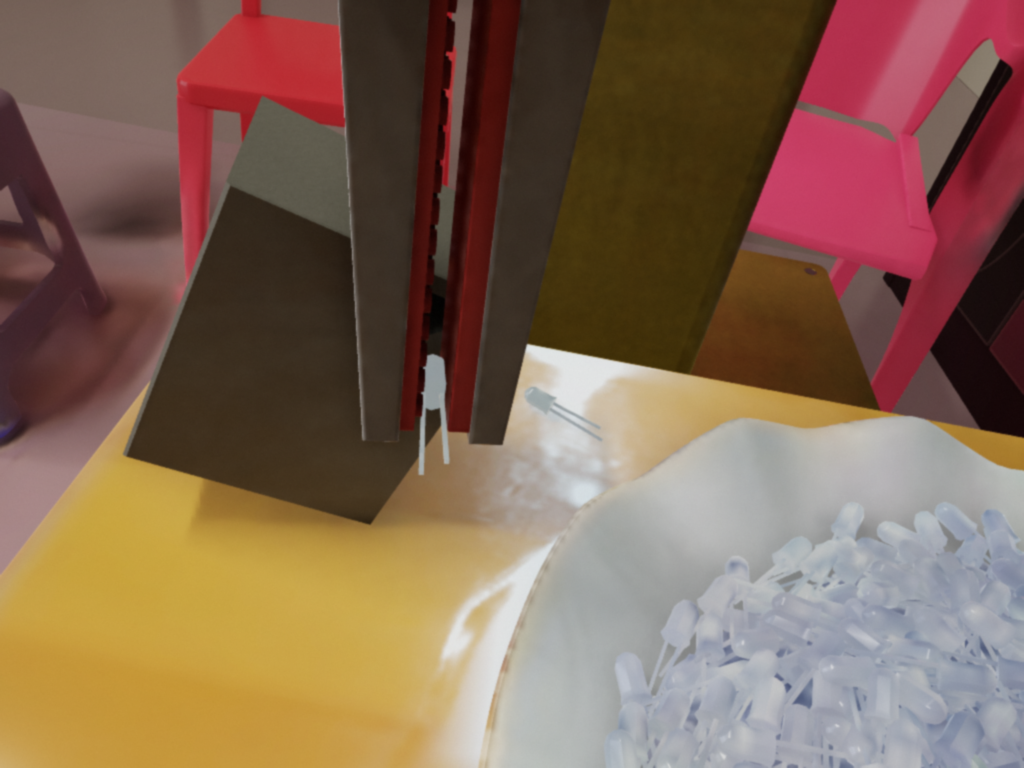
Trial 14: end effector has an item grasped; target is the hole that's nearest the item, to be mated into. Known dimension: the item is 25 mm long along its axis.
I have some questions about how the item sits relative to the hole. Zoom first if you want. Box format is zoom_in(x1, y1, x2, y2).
zoom_in(210, 160, 590, 540)
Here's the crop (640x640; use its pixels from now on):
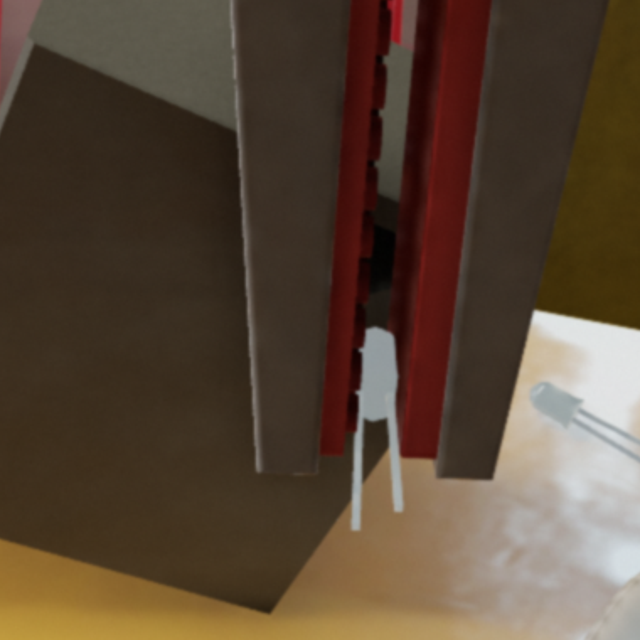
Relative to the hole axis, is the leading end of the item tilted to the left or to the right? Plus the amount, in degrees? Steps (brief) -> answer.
Leading end at [374, 339]
20 mm back along its center line: [375, 481]
If it were straight, that would be at [377, 499]
The difference has a component of 1.4 px to the left
At about 12.73 px/mm, that's 1.4 / 12.73 = 0.1 mm
Its tail end leans asin(0.1 / 20) = 0° that way
Answer: 0°
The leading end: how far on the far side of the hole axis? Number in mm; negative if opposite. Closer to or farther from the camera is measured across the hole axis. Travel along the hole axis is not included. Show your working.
Leading end at [374, 339], hole at [370, 260]
Gap along the axis ≈ 21.1 mm
Pushed straight in, it lands at [372, 209]
Its miss has a component of 50.1 px nearer to the camera
Scale that way ≈ 7.85 px/mm
Offset = 50.1 / 7.85 = 6.4 mm
Answer: -6.4
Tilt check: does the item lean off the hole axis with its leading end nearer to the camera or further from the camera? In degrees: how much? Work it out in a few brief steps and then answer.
If it were straight, the item would be seen about 39° from end-on
It's seen about 34° from end-on
Its tail end leans 39 - 34 = 5° nearer to the camera, so its leading end points further from the camera
Answer: further, 5°
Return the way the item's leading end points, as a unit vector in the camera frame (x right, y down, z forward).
[-0.09, -0.58, 0.81]
